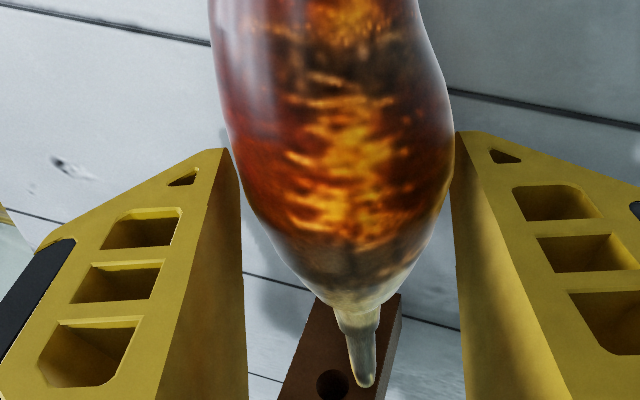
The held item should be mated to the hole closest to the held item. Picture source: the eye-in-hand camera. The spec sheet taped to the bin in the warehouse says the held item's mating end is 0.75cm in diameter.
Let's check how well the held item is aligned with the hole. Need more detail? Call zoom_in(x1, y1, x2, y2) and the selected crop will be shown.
zoom_in(280, 220, 460, 400)
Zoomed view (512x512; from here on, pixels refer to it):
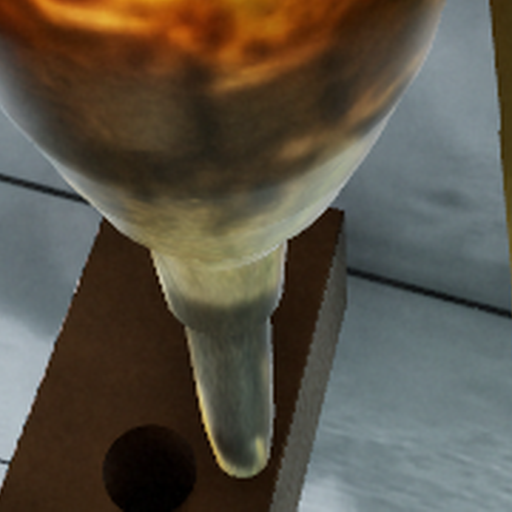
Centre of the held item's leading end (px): [243, 456]
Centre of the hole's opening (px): [149, 470]
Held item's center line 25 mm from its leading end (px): [223, 313]
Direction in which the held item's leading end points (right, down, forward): [0.13, 0.76, 0.63]
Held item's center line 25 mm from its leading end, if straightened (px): [226, 338]
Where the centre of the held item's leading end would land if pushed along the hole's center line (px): [243, 459]

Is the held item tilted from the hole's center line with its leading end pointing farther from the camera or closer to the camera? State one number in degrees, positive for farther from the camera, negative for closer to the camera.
-6

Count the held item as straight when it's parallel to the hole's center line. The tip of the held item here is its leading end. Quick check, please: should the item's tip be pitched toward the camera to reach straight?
No

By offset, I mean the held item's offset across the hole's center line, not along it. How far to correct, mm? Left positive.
9.9 mm

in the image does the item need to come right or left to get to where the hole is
left
